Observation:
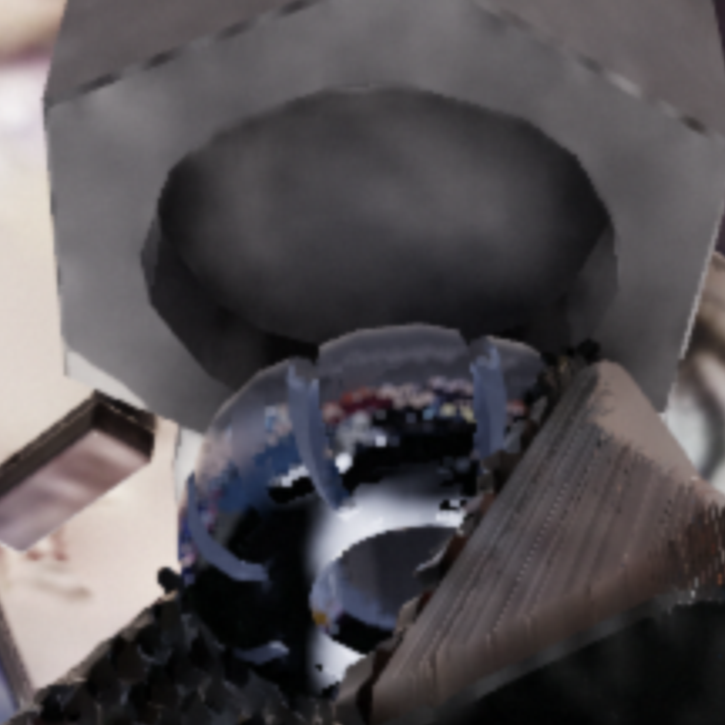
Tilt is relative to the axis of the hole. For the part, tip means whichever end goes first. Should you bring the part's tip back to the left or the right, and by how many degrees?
The right, 6°
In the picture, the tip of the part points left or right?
left
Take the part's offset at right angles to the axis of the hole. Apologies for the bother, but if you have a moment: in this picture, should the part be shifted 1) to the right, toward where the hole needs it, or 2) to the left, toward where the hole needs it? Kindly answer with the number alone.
2
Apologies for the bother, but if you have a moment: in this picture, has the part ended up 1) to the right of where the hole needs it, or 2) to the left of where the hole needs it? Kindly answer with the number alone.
1
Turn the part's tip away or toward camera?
toward
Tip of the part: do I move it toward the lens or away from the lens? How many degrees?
Toward the lens, 3°
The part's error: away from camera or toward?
Away from the camera.
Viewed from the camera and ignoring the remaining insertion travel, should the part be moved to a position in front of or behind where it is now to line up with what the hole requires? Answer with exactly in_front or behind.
in_front
